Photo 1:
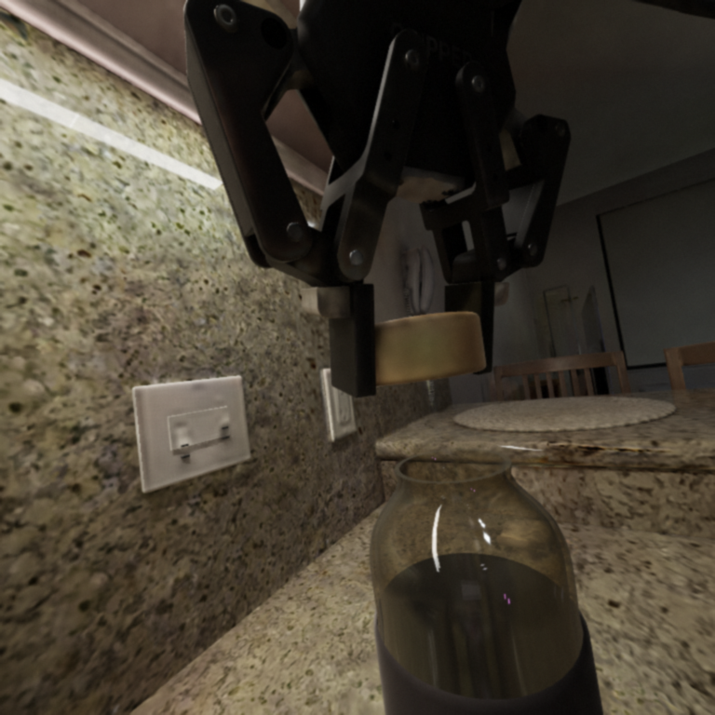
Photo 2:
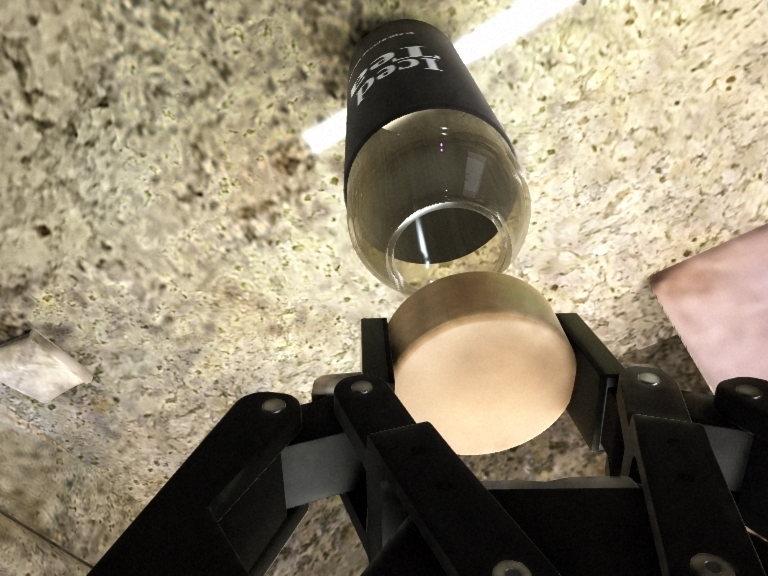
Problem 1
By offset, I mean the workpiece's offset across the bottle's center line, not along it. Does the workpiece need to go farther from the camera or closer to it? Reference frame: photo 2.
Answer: Closer to the camera, by 8.6 mm.
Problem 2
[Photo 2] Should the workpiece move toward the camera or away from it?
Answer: toward
